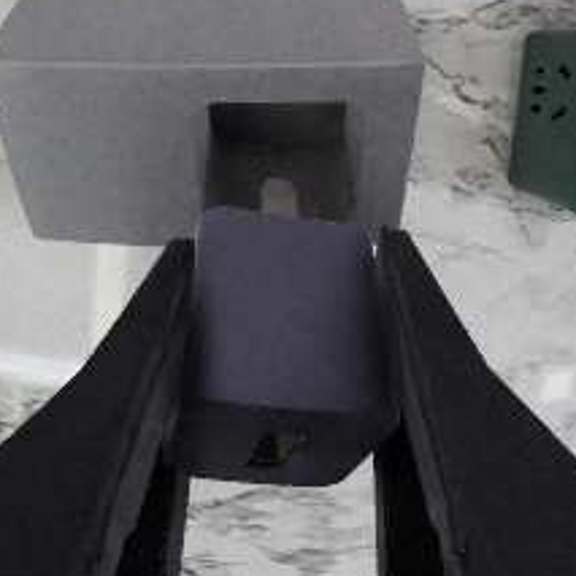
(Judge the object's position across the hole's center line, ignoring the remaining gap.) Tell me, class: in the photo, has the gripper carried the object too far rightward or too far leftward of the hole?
It has carried it too far leftward.

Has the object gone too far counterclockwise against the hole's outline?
No

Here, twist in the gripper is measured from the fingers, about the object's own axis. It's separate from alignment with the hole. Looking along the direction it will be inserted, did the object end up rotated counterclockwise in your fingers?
No
